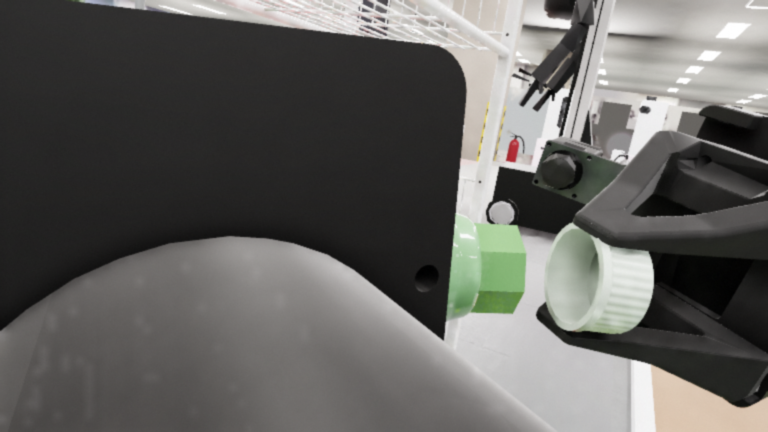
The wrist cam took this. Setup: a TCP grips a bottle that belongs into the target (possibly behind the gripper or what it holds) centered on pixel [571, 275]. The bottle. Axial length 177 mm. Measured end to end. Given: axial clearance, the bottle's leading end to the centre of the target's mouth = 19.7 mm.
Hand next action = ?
Swing the bottle's rear end 5° toward the top of the picture, pivoting on its leading end. Then push it straight in.

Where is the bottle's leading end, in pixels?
(508, 267)

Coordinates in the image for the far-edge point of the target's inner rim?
(548, 272)

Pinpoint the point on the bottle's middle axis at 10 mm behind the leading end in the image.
(475, 266)

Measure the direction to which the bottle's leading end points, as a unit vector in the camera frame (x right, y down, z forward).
[0.99, 0.05, 0.12]

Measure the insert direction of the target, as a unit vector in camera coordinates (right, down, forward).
[0.98, 0.13, 0.14]

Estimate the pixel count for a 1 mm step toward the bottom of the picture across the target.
3.4

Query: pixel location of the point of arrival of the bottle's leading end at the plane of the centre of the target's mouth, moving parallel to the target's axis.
(570, 275)

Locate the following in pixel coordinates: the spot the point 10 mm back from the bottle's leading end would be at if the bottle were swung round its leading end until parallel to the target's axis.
(475, 263)
